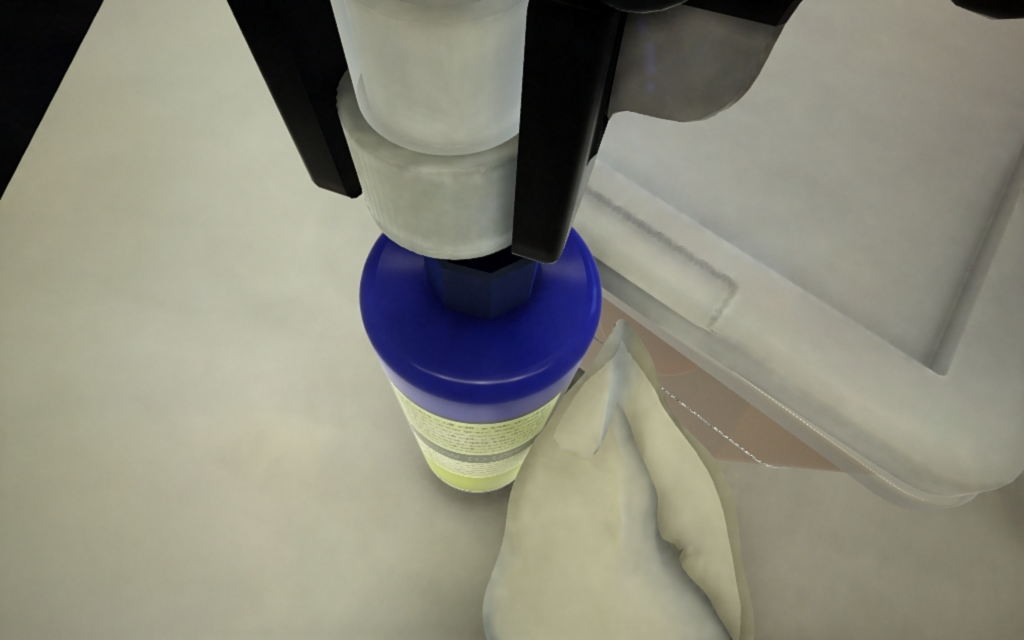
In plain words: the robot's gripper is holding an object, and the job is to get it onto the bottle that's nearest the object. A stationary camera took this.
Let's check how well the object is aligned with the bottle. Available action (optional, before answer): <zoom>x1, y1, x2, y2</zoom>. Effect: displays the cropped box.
<zoom>220, 0, 660, 440</zoom>
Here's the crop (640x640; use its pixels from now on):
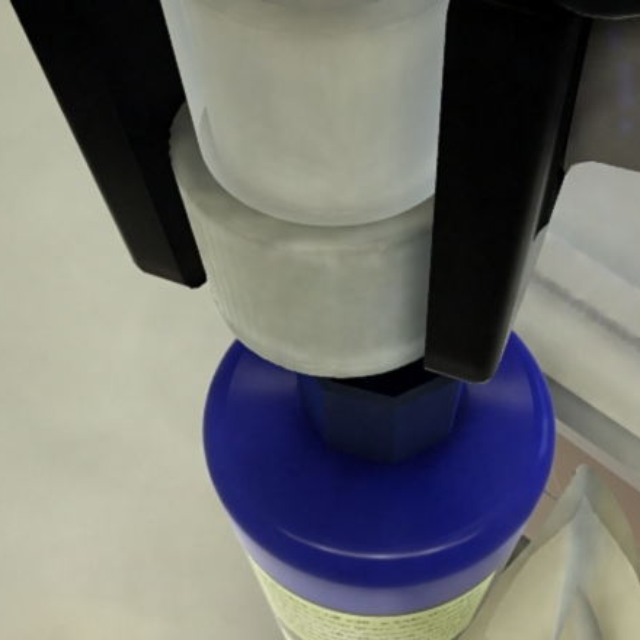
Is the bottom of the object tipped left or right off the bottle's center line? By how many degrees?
right, 1°
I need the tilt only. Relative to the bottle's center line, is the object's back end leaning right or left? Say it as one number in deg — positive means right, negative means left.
-1
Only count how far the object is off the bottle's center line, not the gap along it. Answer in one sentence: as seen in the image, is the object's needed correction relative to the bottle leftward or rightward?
Its needed correction is rightward.
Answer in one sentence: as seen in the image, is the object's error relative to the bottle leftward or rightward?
Its error is leftward.
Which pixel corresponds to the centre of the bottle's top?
(384, 327)
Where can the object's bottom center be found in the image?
(343, 267)
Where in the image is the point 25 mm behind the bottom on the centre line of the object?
(326, 37)
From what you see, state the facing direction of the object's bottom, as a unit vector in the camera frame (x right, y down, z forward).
[-0.05, 0.44, 0.90]
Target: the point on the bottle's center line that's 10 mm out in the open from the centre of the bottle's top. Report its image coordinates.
(385, 270)
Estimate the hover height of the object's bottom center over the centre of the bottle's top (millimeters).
10 mm
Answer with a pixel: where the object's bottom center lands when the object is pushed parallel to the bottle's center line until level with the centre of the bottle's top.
(347, 327)
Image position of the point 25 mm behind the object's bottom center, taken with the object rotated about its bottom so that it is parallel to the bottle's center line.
(331, 38)
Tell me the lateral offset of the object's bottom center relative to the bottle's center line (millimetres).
4 mm
